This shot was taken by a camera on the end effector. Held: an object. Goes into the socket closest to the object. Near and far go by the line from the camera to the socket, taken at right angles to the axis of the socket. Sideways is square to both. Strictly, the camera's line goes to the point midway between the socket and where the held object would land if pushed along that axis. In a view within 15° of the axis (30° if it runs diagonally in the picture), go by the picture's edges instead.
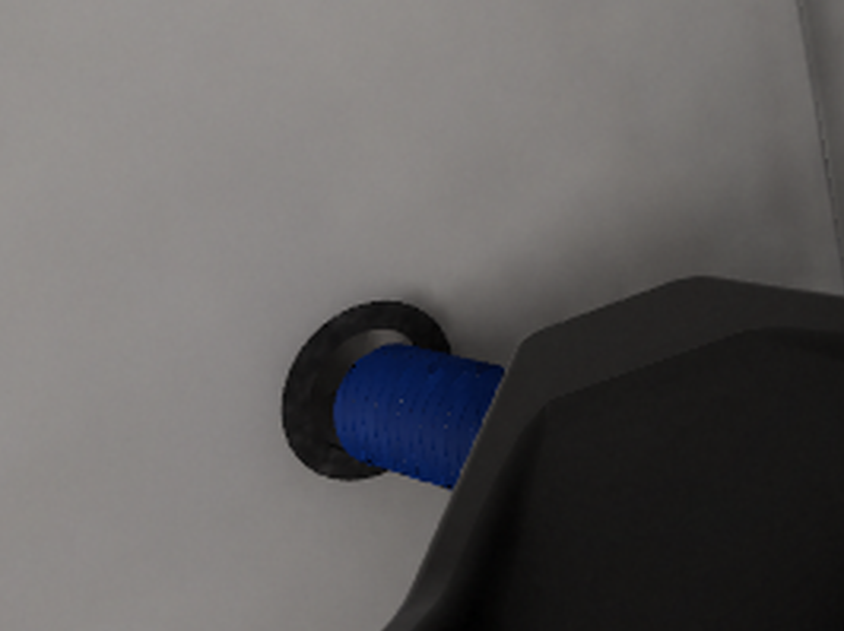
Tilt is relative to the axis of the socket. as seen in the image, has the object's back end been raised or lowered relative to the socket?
it's been raised.
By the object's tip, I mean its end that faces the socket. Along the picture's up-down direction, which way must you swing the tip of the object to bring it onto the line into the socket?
Upward
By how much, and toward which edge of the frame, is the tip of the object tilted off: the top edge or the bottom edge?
13.0° toward the bottom edge
